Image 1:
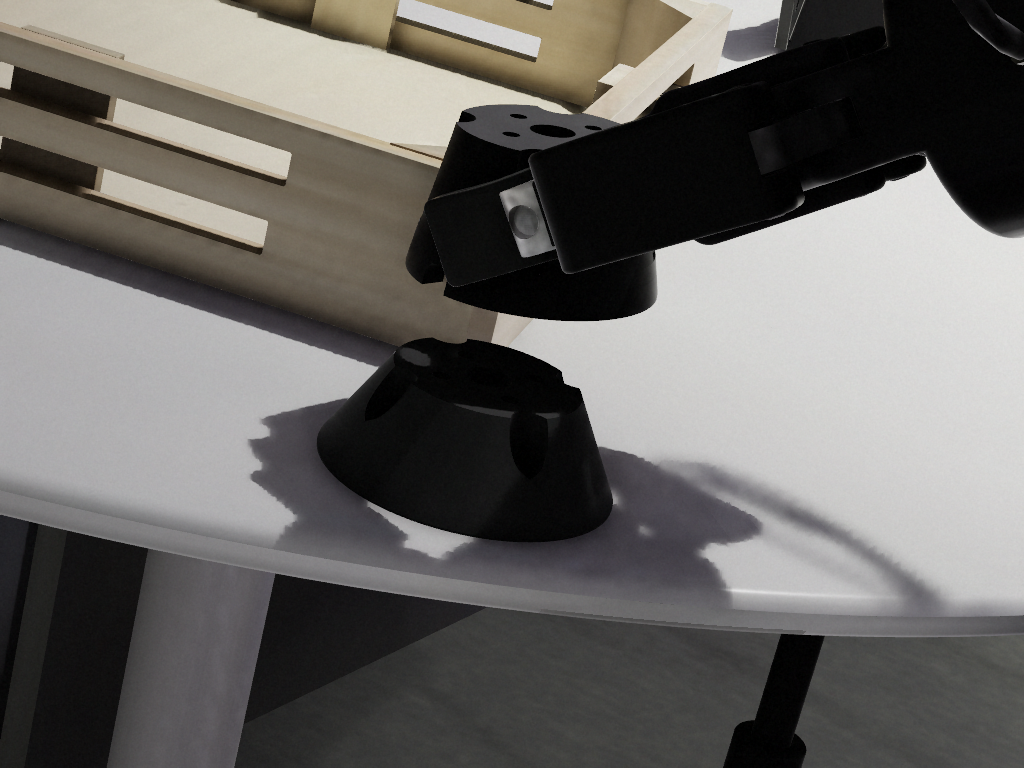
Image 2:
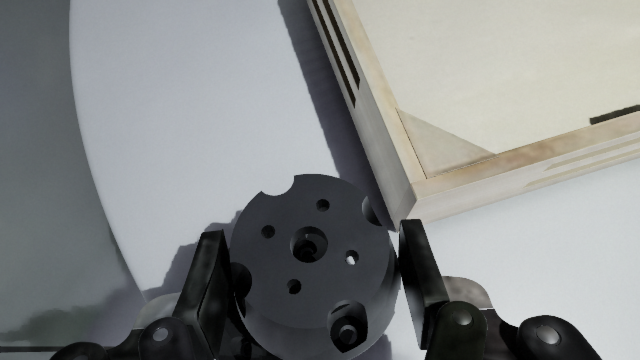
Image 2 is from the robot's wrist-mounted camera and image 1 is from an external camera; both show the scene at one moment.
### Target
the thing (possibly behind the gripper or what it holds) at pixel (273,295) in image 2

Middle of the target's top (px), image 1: [488, 377]
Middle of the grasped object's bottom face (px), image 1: [531, 277]
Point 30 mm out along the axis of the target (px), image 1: [516, 262]
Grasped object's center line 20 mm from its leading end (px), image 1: [542, 199]
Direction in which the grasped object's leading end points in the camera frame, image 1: [-0.13, 0.93, 0.34]
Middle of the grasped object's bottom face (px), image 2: [316, 275]
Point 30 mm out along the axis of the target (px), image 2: [261, 286]
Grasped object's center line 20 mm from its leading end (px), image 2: [313, 260]
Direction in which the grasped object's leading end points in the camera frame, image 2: [0.05, 0.46, 0.89]
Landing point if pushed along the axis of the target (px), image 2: [318, 283]
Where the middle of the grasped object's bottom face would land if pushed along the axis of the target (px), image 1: [512, 354]

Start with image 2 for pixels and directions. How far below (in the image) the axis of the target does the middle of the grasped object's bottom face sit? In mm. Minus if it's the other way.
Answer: -5

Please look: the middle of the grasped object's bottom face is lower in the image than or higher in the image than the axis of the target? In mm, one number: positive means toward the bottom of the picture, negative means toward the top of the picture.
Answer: -5

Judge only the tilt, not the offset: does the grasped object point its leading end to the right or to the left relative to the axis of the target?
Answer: Right

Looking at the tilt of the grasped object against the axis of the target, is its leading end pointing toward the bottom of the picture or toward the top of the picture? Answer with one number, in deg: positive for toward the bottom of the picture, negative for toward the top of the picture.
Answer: 5.4

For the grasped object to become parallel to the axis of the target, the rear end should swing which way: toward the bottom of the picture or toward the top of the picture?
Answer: Down
